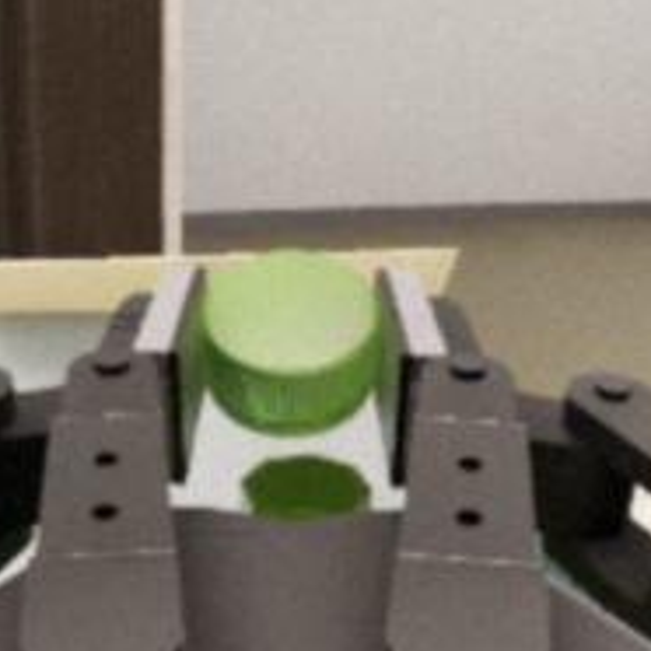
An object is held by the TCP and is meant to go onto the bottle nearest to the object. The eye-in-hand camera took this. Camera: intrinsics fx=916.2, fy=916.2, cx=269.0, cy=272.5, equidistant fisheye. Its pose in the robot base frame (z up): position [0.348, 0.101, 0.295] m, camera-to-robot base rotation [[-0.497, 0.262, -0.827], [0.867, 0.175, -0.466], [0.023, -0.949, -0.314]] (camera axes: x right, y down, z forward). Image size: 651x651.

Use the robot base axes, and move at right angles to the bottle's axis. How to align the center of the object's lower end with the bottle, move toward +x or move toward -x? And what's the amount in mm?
-x, 1.8 mm
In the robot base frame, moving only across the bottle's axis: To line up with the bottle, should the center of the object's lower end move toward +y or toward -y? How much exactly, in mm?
+y, 3.4 mm
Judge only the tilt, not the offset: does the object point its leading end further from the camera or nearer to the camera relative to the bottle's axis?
further
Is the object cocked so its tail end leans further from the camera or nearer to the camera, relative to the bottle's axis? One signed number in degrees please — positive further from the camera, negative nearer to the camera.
-25
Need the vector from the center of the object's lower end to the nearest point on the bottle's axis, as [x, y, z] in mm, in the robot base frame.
[-1.8, 3.4, 0.0]
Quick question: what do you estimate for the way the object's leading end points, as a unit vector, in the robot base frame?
[-0.38, -0.18, -0.91]
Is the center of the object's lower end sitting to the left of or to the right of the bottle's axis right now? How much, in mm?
left, 3.8 mm
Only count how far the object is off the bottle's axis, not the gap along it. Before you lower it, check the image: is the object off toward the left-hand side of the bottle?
Yes
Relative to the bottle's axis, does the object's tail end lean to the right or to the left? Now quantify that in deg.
left, 1°
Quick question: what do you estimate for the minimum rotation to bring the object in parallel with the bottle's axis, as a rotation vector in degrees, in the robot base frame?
[11, -23, 0]
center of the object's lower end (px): [289, 369]
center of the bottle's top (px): [306, 485]
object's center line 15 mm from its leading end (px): [290, 310]
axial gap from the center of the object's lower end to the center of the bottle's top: 23.8 mm
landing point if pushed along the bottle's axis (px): [285, 485]
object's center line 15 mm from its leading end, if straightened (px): [292, 289]
